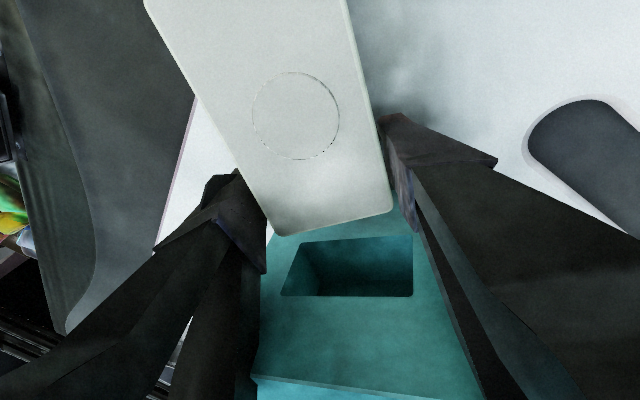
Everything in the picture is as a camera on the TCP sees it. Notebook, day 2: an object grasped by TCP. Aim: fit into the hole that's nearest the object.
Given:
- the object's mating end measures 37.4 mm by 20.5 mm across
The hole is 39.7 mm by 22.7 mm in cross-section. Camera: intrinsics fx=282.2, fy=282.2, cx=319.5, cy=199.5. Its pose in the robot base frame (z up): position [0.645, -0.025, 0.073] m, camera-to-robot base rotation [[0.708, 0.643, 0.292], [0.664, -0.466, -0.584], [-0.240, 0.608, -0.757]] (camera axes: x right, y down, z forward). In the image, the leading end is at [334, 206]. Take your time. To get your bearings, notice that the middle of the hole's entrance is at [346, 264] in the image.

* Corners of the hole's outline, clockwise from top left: [300, 242], [412, 234], [413, 297], [278, 296]
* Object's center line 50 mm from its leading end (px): [267, 42]
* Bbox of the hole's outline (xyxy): [278, 234, 413, 297]
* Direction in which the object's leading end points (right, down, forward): [0.34, 0.79, 0.51]
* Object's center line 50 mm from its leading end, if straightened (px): [269, 41]
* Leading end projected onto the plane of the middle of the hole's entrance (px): [345, 234]

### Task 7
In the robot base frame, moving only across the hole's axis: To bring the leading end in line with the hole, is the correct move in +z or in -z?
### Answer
+z

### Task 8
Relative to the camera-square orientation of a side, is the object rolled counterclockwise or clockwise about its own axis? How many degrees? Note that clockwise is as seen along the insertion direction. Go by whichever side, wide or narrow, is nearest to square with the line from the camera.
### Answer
Clockwise, 14 degrees

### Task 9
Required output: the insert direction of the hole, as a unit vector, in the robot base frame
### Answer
[0.89, -0.45, 0.00]

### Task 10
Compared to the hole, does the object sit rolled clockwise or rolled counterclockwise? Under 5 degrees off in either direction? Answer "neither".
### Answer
Counterclockwise

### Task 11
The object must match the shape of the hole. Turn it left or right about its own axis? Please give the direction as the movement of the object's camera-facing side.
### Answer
Left

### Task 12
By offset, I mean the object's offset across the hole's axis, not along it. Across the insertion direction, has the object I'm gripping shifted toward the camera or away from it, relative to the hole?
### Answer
It has shifted away from the camera.

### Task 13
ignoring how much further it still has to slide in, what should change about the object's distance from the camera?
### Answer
make it closer

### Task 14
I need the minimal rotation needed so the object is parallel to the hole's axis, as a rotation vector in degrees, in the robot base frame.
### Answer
[0, 1, -1]

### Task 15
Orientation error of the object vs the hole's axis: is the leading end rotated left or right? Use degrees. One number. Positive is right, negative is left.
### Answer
1

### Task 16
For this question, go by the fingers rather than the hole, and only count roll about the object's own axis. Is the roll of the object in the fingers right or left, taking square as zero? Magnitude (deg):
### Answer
Left, 1 degree

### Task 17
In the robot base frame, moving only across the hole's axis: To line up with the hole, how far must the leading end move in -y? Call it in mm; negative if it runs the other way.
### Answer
-2

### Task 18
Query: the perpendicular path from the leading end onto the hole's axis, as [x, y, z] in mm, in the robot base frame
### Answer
[1.2, 2.3, 13.5]
